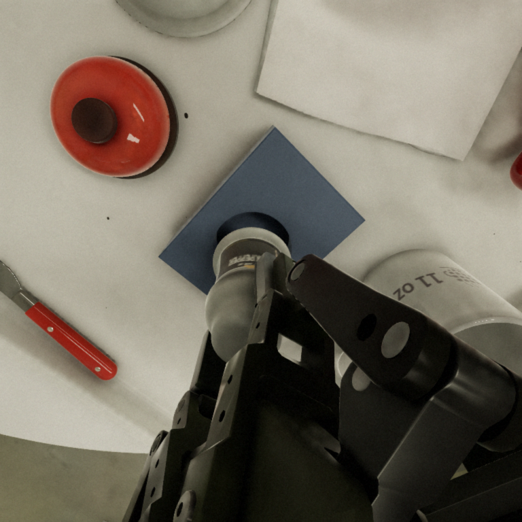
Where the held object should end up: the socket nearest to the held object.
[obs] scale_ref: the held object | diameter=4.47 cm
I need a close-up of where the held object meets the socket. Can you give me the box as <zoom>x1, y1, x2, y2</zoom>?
<zoom>170, 190, 400, 420</zoom>
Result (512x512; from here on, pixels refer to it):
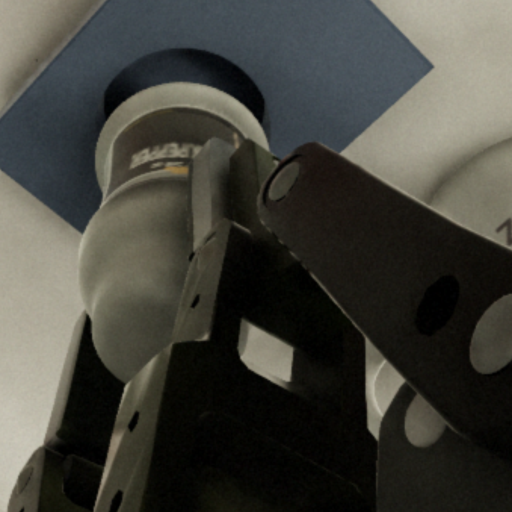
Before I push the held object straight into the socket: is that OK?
No. Tilt the held object's tail end 4° closer to the camera, pivoting on its leading end. Then guide it straight in.
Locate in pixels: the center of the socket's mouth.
(182, 134)
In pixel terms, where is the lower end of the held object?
(183, 162)
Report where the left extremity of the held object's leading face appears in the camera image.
(96, 158)
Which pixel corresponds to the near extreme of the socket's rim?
(187, 48)
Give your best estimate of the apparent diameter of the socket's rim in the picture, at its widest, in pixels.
176
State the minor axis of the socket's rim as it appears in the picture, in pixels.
164
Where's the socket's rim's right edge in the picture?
(270, 138)
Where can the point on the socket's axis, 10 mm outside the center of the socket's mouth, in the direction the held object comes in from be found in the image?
(182, 147)
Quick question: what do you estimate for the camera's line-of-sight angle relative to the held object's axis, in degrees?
27
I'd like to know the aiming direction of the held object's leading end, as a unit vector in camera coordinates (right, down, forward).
[0.01, -0.45, 0.89]
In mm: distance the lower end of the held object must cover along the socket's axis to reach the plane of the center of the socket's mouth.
20.0 mm
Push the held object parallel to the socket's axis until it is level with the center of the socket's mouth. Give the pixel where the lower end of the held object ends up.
(184, 134)
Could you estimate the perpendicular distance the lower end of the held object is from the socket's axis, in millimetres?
0.4
